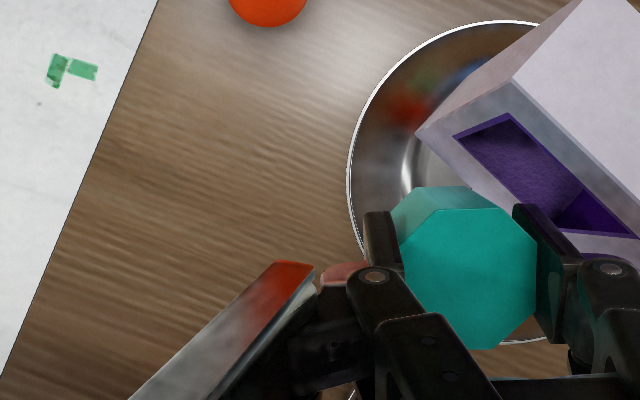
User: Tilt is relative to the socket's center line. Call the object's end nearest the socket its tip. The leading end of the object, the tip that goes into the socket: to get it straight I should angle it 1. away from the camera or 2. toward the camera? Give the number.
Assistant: 1
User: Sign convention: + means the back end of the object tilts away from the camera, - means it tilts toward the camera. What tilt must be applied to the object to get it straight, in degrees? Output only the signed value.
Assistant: -10
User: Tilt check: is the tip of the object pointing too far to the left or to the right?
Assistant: right
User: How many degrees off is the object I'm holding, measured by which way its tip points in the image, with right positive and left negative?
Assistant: 4°
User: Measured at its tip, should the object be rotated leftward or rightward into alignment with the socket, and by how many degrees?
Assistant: Leftward, 4°
